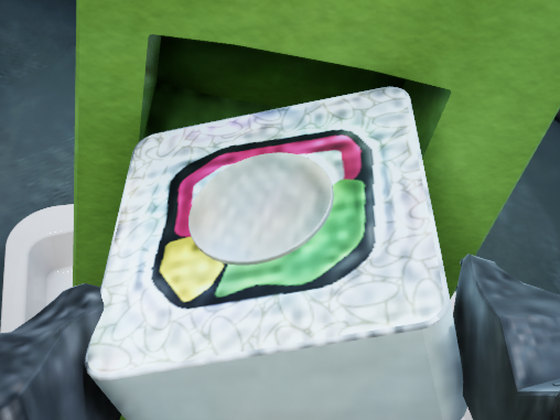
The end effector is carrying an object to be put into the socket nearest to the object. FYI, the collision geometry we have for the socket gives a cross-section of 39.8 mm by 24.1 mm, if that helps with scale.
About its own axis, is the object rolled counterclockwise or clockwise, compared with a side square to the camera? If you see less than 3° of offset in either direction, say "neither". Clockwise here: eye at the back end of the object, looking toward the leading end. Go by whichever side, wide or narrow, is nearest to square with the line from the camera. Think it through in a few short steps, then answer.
Across its leading end, its midline runs from (165, 187) to (413, 139)
Square to the camera, that would run from (157, 163) to (414, 164)
So it's rolled about 15° counterclockwise
Answer: counterclockwise
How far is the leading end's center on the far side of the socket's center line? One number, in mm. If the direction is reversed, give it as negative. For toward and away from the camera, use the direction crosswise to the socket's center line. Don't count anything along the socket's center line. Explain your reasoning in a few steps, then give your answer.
Leading end at (287, 163), socket at (288, 129)
Gap along the axis ≈ 1.9 mm
Pushed straight in, it lands at (287, 154)
Its miss has a component of 25.0 px farther from the camera
Scale that way ≈ 5.42 px/mm
Offset = 25.0 / 5.42 = 4.6 mm
Answer: 4.6
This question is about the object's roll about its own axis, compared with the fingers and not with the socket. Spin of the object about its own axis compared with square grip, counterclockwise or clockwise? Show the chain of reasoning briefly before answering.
Across its leading end, its midline runs from (165, 187) to (413, 139)
Square in the fingers, that would run from (158, 168) to (414, 158)
So it's rolled about 11° counterclockwise
Answer: counterclockwise
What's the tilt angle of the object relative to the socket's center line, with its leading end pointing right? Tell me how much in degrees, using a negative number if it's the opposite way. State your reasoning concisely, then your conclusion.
Leading end at (287, 163)
30 mm back along its center line: (286, 344)
If it were straight, that would be at (284, 344)
The difference has a component of 2.6 px right
At about 9.01 px/mm, that's 2.6 / 9.01 = 0.3 mm
Its back end leans asin(0.3 / 30) = 1° that way, so its leading end points left
Answer: -1
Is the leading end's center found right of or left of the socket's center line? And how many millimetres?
left, 0.1 mm
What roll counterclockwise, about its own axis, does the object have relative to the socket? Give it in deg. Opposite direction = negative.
26
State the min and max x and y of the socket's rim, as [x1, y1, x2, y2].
[136, 28, 454, 209]
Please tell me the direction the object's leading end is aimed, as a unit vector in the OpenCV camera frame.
[-0.04, -0.68, 0.73]
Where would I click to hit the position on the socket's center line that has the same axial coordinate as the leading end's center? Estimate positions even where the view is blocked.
(288, 138)
